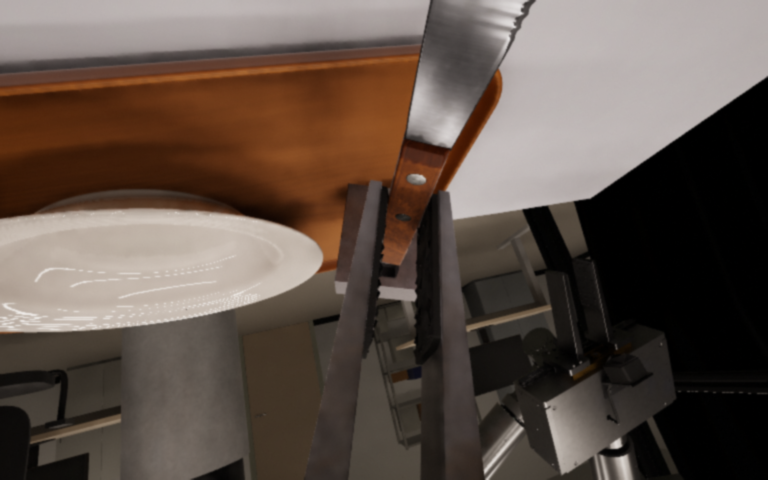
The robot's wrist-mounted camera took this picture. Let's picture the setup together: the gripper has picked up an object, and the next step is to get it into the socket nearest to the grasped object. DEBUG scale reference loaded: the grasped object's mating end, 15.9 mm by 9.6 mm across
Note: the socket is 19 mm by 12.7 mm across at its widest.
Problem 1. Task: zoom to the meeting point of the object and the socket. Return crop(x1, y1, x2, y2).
crop(320, 210, 430, 320)
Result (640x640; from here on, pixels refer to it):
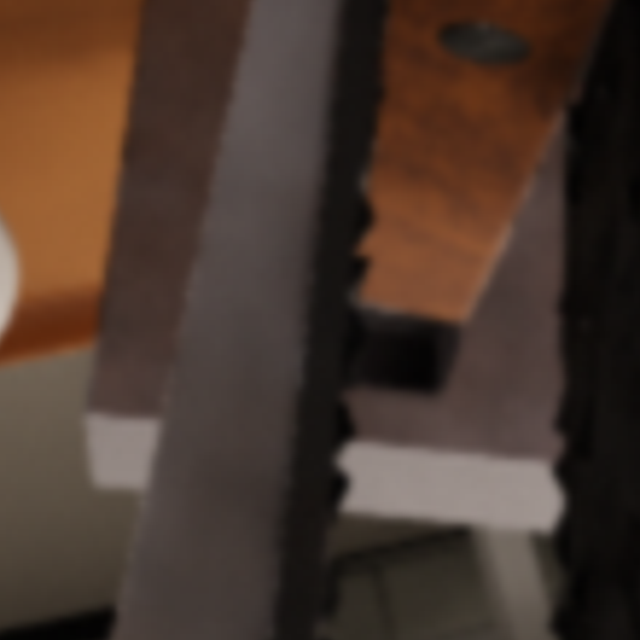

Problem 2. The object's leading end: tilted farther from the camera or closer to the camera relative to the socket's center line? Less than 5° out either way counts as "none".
none

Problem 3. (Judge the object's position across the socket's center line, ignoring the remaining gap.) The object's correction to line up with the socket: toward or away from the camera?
Away

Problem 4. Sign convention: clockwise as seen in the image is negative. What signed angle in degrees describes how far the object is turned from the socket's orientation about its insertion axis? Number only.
-7

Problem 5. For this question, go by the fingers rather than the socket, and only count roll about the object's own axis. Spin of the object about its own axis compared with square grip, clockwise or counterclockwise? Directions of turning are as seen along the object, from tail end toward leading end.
clockwise
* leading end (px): (402, 263)
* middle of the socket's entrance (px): (373, 328)
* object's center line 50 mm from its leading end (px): (478, 43)
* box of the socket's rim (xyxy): [280, 264, 463, 393]
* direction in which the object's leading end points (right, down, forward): [-0.09, 0.34, 0.94]
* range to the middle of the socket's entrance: 20.8 cm
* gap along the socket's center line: 29 mm
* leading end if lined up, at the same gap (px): (404, 238)
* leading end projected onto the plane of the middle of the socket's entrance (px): (371, 351)
